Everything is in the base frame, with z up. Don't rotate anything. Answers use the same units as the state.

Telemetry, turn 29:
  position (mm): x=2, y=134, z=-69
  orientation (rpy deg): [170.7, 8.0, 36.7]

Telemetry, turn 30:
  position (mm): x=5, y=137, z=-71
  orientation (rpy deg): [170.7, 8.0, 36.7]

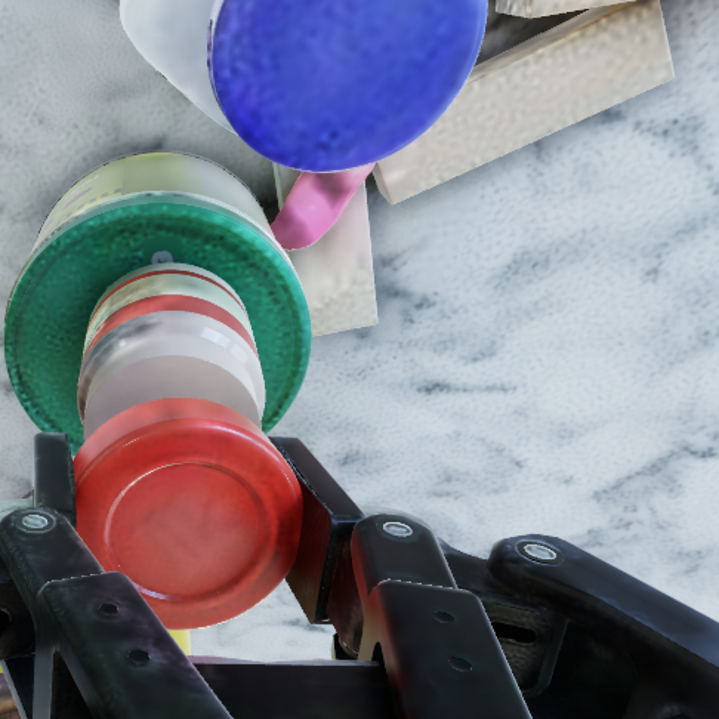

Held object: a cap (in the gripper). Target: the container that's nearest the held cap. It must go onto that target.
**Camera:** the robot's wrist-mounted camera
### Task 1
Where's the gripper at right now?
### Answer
x=5, y=137, z=-71
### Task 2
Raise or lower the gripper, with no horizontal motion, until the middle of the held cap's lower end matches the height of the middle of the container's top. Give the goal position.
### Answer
x=5, y=137, z=-97
